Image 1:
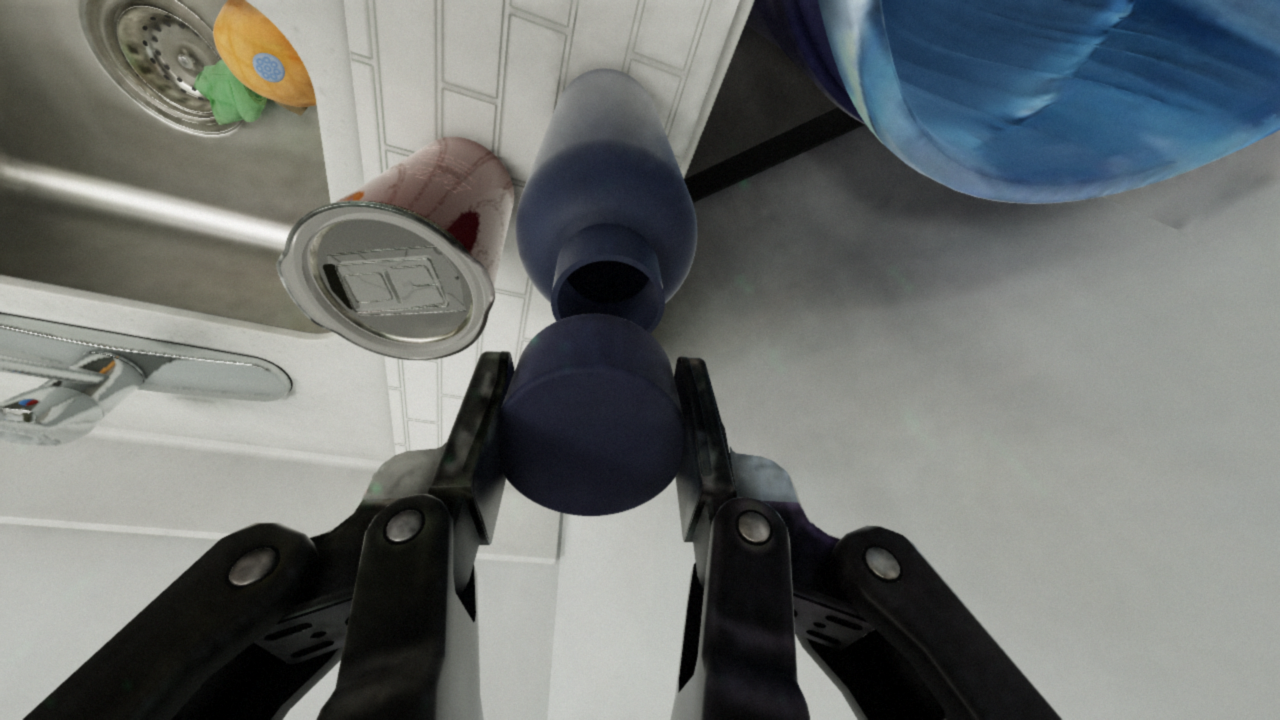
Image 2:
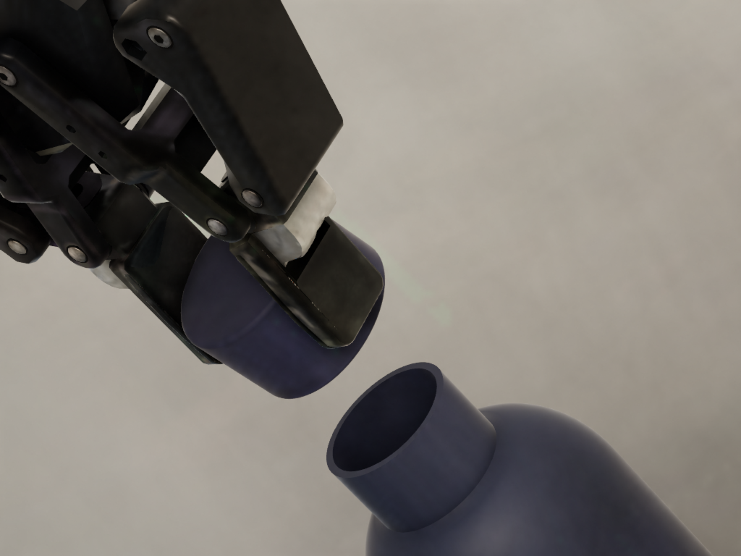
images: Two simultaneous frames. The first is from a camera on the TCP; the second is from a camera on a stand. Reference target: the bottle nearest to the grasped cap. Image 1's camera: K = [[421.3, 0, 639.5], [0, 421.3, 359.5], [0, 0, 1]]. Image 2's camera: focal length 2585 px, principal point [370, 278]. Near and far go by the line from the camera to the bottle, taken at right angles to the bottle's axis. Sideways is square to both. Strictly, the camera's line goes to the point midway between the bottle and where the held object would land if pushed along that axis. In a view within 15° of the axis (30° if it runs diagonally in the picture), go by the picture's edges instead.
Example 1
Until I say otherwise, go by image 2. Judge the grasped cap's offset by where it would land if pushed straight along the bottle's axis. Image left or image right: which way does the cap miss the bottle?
Image right

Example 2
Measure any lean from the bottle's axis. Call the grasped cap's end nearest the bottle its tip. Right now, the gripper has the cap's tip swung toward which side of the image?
Right

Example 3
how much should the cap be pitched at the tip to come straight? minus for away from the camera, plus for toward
+8°

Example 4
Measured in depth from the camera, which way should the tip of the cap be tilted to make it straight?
Toward the camera
